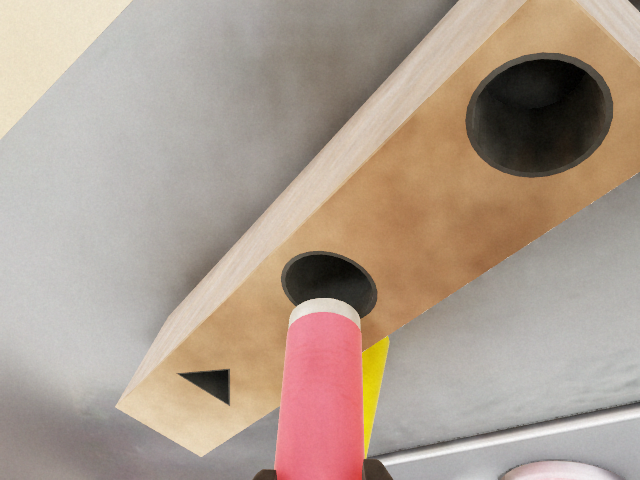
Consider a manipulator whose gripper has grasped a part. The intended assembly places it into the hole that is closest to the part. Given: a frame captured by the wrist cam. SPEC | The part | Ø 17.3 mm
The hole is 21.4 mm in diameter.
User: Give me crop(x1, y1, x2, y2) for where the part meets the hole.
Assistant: crop(90, 180, 390, 480)
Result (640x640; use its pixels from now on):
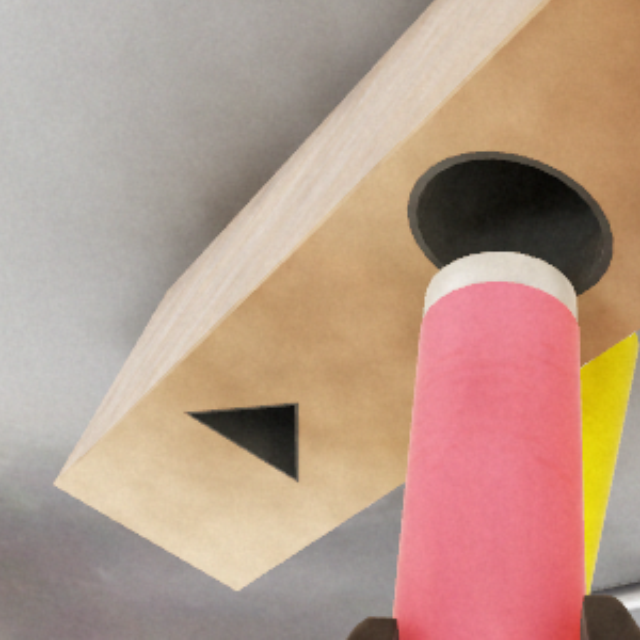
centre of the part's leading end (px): [501, 300]
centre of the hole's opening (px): [508, 231]
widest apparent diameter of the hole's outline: 192 px
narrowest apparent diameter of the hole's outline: 131 px
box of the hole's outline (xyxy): [417, 159, 603, 298]
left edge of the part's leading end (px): [426, 287]
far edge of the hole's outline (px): [489, 291]
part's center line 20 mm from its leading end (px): [495, 452]
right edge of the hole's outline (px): [600, 261]
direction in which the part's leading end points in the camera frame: [0.03, -0.66, 0.75]
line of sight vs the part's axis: 49°
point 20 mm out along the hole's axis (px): [462, 371]
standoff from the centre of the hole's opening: 0.5 cm
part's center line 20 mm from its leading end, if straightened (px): [454, 446]
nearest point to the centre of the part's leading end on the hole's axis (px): [499, 260]
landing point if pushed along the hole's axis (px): [510, 271]

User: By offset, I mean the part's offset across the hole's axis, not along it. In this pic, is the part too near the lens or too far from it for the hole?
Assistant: Too far

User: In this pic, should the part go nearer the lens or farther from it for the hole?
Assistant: Nearer

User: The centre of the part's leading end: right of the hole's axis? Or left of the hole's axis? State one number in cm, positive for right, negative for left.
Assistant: +0.2

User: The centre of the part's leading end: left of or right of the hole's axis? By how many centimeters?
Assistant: right, 0.2 cm

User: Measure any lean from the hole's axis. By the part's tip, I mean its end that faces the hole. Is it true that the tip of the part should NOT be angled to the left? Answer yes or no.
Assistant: yes
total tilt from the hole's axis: 12°
